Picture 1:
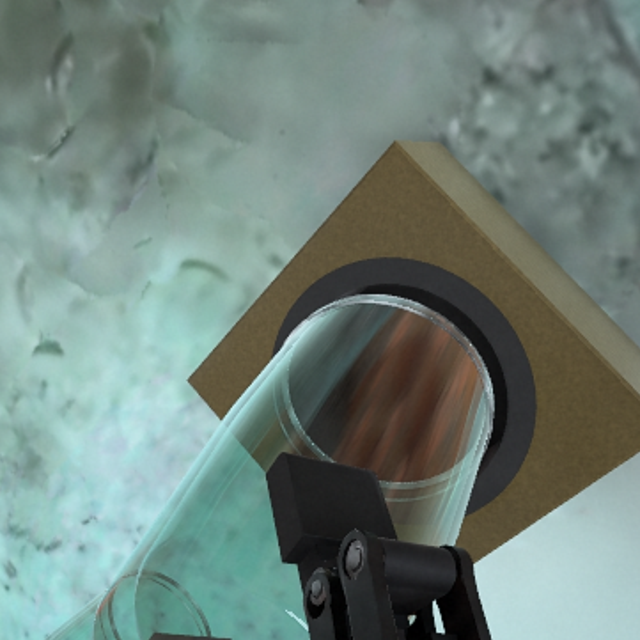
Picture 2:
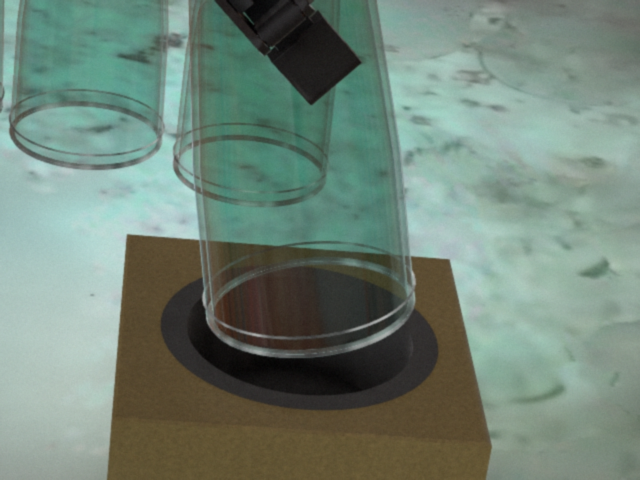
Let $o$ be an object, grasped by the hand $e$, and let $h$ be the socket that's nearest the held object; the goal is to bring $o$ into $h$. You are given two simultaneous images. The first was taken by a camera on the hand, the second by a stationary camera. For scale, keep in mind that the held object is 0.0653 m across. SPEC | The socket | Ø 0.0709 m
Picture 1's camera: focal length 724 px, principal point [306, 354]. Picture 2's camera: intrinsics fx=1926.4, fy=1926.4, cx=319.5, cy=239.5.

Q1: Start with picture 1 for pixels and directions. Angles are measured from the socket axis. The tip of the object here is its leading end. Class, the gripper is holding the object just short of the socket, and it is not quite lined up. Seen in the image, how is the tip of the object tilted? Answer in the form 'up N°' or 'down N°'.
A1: up 10°
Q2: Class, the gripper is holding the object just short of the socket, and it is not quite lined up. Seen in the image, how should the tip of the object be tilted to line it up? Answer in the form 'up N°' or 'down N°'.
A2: down 10°
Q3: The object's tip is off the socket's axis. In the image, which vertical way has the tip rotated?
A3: Up
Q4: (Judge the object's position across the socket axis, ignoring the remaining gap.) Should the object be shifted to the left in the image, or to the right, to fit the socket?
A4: It should be shifted to the left.
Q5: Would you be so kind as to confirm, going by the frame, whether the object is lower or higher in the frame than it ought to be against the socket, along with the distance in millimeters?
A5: Higher, 3.9 mm
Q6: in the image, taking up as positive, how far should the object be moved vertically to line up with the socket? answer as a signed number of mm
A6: -3.9 mm
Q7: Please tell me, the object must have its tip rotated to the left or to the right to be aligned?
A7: To the right.
